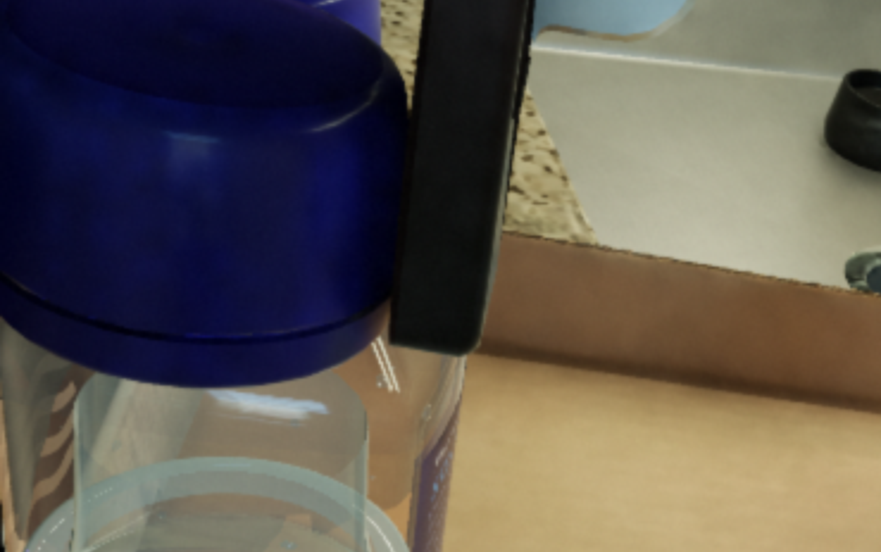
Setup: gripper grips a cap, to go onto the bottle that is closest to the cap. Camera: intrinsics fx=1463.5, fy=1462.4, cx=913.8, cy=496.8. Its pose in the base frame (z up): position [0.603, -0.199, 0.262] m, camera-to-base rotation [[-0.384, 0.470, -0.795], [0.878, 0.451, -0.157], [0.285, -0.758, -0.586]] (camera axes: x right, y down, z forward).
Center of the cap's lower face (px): (198, 293)
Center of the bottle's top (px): (226, 414)
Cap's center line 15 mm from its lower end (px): (202, 124)
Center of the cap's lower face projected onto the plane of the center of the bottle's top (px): (198, 387)
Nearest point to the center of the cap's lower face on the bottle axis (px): (227, 320)
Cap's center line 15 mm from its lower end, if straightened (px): (198, 129)
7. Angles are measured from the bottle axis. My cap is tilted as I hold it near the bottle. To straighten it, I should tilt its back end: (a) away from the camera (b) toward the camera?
b
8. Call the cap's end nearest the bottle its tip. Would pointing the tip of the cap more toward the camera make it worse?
Yes
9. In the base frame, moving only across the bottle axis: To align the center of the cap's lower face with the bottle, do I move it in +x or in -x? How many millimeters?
1 mm +x
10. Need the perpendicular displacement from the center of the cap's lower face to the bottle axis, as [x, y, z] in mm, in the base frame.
[1.2, 4.1, 0.0]
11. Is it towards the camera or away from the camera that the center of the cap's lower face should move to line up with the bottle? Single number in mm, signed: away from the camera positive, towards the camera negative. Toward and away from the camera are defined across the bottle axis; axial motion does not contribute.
-4
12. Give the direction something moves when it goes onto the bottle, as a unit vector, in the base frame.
[0.00, 0.00, -1.00]
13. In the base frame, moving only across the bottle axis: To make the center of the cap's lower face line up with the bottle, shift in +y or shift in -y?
+y
